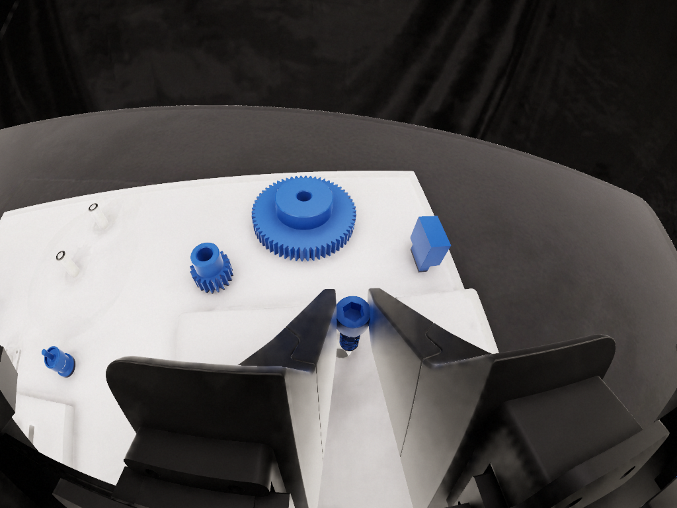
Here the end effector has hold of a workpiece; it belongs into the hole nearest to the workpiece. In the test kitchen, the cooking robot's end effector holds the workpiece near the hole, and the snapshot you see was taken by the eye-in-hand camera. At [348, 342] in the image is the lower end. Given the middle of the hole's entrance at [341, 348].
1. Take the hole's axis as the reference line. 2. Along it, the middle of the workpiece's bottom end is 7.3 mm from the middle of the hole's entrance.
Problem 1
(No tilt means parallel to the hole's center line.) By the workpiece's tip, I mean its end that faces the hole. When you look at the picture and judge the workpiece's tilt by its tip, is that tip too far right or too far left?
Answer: The tip is too far right.
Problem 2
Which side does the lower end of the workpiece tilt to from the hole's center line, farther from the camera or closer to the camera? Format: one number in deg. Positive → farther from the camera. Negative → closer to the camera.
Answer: -1
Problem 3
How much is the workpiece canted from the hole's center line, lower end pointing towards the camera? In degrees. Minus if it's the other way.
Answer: 1
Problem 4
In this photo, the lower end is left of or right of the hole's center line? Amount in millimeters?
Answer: 2 mm right
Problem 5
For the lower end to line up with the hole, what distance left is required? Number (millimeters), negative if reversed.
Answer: 2
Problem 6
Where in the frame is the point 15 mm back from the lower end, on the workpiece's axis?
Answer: [350, 327]
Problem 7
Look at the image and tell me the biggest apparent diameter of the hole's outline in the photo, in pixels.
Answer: 21
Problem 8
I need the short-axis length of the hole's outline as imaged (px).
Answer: 19
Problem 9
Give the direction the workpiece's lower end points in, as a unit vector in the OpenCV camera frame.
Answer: [-0.02, 0.62, 0.78]
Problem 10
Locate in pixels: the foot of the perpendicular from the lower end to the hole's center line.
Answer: [343, 342]
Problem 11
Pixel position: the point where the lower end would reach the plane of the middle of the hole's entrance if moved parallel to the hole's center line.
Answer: [347, 348]
